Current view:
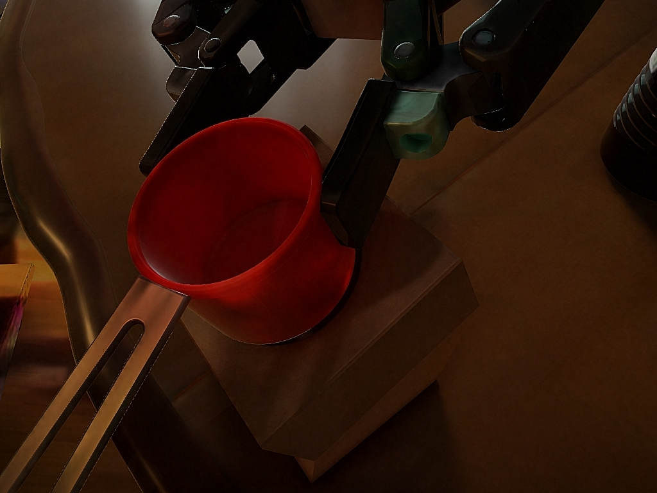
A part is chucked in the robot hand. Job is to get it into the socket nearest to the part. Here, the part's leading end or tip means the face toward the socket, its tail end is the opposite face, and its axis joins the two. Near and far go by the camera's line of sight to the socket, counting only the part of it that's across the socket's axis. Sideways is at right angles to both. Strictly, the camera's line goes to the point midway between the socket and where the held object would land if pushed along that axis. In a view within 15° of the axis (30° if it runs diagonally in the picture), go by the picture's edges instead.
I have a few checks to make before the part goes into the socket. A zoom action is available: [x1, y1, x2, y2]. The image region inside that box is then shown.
[100, 70, 430, 400]
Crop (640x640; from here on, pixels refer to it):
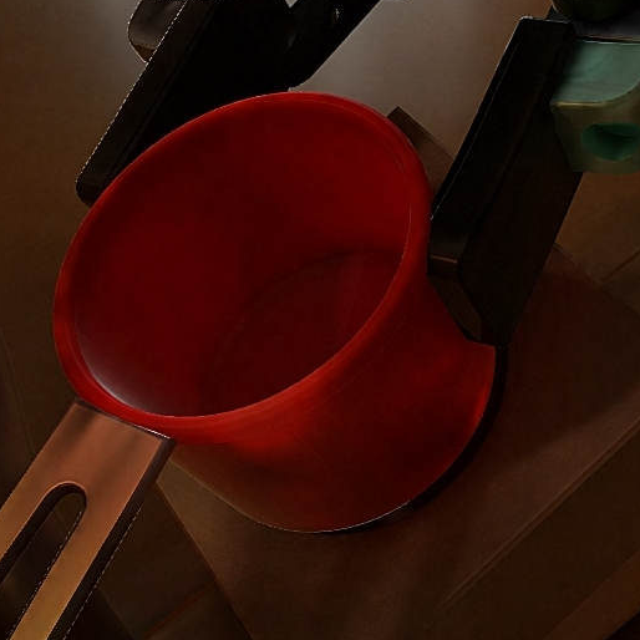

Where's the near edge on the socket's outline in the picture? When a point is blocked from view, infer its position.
x=461, y=472

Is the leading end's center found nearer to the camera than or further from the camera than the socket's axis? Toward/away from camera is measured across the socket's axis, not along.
nearer

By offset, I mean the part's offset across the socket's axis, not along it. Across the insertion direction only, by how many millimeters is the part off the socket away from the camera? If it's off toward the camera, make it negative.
-2.8 mm

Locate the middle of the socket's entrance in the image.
x=354, y=377

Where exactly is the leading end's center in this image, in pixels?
x=340, y=379

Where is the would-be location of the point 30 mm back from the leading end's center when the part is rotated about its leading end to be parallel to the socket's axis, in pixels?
x=238, y=289

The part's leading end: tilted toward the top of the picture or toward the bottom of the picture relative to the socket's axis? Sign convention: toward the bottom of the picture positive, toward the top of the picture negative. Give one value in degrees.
5

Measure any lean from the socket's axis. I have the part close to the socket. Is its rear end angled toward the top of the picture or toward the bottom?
Top

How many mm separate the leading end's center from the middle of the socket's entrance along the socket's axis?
6.2 mm

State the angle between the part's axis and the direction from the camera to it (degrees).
37°

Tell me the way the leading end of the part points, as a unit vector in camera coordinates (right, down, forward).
[0.30, 0.50, 0.81]

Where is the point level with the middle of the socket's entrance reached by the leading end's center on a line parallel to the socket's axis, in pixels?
x=358, y=395

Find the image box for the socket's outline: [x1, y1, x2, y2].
[215, 238, 507, 534]
